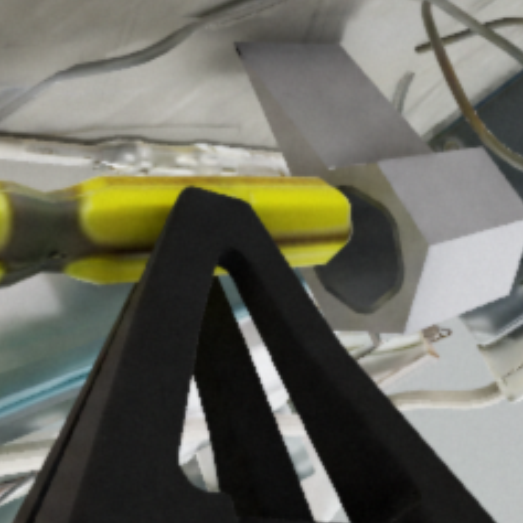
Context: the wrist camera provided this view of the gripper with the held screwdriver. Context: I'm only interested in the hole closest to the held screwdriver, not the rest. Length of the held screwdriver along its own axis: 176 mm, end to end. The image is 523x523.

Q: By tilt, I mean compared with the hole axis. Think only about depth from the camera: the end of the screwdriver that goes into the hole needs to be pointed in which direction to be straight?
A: Away from the camera

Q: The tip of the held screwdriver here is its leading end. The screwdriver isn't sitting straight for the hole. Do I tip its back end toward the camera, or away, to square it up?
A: Toward

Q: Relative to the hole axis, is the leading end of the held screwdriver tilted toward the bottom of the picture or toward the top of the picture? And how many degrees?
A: 8° down

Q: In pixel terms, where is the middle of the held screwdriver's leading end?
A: [336, 220]

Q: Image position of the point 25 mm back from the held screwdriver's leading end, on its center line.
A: [250, 222]

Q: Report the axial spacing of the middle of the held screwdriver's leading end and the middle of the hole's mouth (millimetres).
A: 3

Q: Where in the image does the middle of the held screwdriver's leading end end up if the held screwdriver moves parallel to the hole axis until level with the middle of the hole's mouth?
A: [346, 218]
